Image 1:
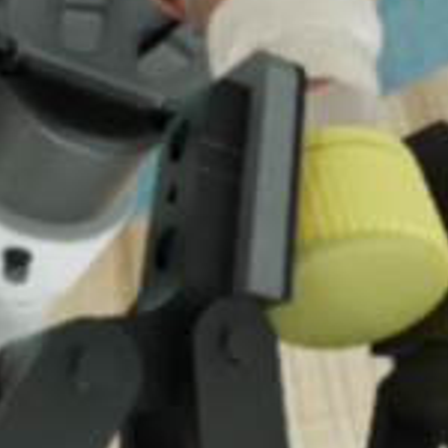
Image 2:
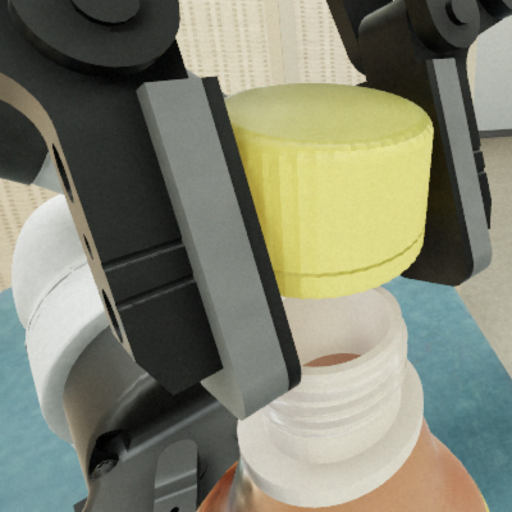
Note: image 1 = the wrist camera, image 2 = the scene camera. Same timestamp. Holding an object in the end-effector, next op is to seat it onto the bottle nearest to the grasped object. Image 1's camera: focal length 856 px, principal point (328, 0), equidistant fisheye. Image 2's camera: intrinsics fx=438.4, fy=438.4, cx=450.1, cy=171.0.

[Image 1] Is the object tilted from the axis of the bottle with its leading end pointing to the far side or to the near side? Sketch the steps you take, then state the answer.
If it were straight, the object would be seen about 53° from end-on
It's seen about 49° from end-on
Its back end leans 53 - 49 = 4° to the near side, so its leading end points to the far side
So: far side
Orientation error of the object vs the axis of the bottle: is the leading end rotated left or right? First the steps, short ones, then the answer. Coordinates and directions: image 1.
Leading end at (325, 193)
20 mm back along its center line: (355, 291)
If it were straight, that would be at (348, 297)
The difference has a component of 8.5 px right
At about 6.84 px/mm, that's 8.5 / 6.84 = 1.2 mm
Its back end leans asin(1.2 / 20) = 3° that way, so its leading end points left
So: left
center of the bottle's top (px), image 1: (310, 121)
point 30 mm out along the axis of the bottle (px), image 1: (340, 263)
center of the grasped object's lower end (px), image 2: (326, 235)
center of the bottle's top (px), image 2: (330, 318)
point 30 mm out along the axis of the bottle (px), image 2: (319, 155)
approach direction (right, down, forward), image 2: [-0.05, 0.93, 0.36]
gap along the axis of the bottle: 16.4 mm
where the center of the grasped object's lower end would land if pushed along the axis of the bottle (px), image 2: (331, 319)
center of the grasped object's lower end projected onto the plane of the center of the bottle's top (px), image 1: (310, 120)
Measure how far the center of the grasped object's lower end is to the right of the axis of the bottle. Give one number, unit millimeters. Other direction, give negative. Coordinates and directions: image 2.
0.3
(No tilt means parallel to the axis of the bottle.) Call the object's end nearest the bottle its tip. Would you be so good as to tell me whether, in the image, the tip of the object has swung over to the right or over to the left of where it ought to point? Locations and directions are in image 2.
It has swung 3° over to the left.
